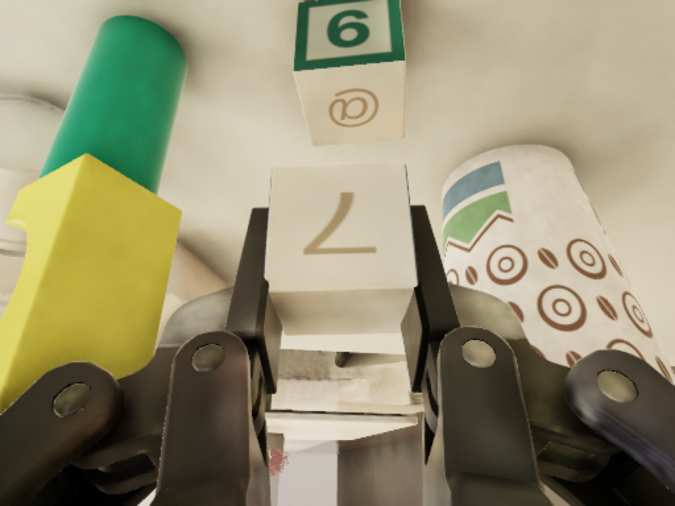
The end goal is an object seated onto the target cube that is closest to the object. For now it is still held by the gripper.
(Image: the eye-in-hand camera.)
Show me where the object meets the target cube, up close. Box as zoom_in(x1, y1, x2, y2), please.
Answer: zoom_in(130, 0, 510, 380)
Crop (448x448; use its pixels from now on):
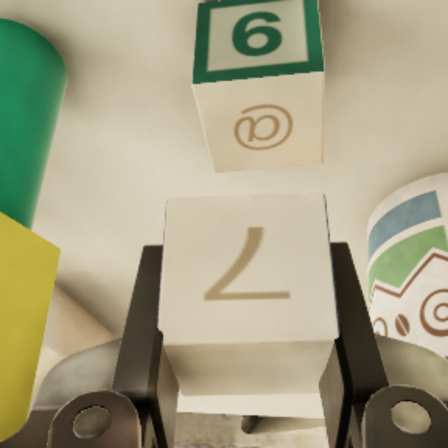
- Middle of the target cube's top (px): (263, 128)
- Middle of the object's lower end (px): (247, 238)
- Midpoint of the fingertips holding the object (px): (247, 278)
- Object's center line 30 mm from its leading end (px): (249, 372)
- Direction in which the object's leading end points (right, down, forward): [-0.01, -0.89, 0.46]
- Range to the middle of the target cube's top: 13.3 cm
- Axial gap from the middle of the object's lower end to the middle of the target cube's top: 34.0 mm
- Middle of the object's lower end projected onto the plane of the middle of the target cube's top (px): (247, 123)

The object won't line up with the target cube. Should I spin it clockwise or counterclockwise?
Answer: Spin it 5° counterclockwise.

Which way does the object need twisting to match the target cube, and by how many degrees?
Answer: Counterclockwise, 5°

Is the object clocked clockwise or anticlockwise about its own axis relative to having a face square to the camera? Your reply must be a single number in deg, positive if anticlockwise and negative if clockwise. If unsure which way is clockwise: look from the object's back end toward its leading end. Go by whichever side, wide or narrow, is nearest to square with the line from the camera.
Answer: 1

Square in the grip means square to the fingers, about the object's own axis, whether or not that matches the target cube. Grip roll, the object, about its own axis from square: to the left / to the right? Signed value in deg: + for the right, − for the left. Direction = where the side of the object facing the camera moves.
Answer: -1

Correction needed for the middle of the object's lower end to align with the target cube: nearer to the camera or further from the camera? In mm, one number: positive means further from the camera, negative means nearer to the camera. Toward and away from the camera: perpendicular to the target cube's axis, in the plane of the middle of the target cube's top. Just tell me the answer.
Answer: 1.8
